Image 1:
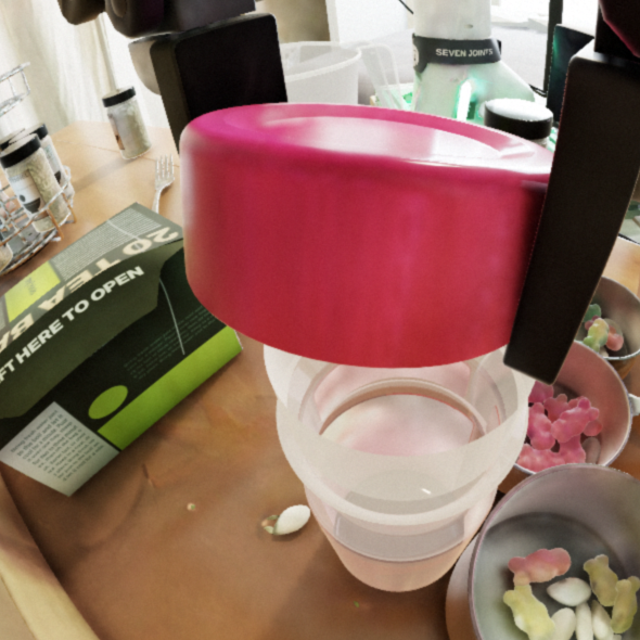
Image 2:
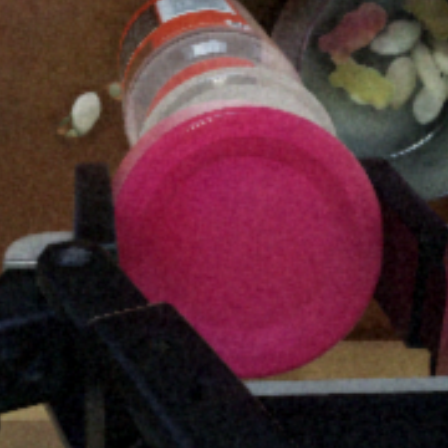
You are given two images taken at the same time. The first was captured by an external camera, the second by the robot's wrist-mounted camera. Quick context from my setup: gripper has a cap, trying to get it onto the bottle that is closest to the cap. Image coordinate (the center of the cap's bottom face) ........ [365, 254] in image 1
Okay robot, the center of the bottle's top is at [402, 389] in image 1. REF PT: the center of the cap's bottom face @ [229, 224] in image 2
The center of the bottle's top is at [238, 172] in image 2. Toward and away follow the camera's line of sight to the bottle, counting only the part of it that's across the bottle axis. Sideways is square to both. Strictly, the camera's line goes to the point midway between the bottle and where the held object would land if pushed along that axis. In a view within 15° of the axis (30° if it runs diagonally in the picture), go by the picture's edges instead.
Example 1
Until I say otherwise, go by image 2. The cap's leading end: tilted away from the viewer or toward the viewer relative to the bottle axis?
Away
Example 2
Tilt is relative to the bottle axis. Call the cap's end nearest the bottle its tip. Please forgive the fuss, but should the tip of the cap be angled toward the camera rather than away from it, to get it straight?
Yes
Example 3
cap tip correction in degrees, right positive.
6.5
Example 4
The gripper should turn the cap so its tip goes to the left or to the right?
So the tip goes to the right.
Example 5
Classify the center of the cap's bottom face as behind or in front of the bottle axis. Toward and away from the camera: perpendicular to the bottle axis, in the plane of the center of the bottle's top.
In front
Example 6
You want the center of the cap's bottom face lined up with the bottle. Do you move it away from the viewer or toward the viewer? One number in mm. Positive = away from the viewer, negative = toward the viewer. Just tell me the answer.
3.5
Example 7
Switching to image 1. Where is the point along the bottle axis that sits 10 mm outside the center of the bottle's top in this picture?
[402, 358]
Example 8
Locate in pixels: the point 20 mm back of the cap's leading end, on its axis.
[379, 121]
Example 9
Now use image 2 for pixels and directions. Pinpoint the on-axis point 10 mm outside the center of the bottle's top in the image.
[246, 189]
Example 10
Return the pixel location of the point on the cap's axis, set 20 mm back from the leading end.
[249, 246]
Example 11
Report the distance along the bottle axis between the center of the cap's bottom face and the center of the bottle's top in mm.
29.5 mm
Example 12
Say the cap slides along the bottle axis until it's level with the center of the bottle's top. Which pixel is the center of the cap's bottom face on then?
[210, 168]
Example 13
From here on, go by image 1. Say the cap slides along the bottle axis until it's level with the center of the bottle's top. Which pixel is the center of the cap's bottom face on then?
[375, 370]
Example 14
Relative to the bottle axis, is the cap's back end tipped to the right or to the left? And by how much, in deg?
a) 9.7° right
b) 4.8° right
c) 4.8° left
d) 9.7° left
a
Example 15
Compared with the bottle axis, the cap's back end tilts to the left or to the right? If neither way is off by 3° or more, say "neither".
Right
